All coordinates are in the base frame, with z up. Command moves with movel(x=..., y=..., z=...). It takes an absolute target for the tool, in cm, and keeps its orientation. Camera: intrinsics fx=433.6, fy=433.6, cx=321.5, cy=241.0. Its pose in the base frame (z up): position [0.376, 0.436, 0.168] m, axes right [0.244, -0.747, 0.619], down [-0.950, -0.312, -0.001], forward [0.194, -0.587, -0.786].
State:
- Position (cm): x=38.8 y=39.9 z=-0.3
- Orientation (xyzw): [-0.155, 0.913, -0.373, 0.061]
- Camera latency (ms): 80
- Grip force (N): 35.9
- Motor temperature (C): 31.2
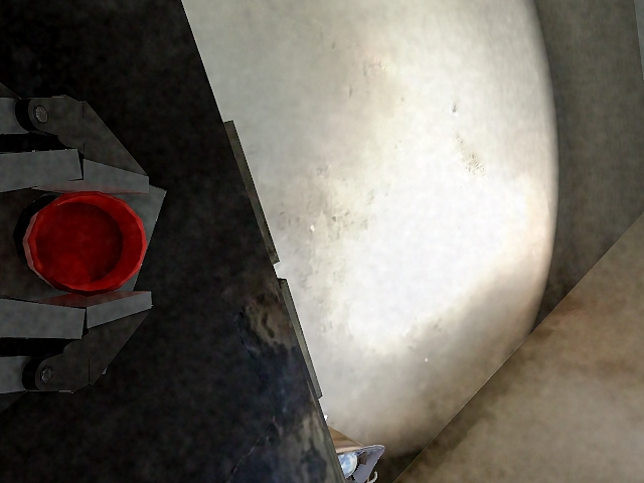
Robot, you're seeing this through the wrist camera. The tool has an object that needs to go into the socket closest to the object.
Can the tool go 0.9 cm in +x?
movel(x=39.7, y=39.9, z=-0.3)
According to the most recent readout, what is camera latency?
80 ms
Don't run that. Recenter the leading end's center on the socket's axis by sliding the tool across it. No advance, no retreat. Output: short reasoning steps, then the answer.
Now at x=38.8 y=39.9 z=-0.3
Move by x=0.2 y=0.3 z=0.0
x: 38.8 + 0.2 = 39.0
y: 39.9 + 0.3 = 40.2
z: -0.3 + 0.0 = -0.3
Answer: movel(x=39.0, y=40.2, z=-0.3)
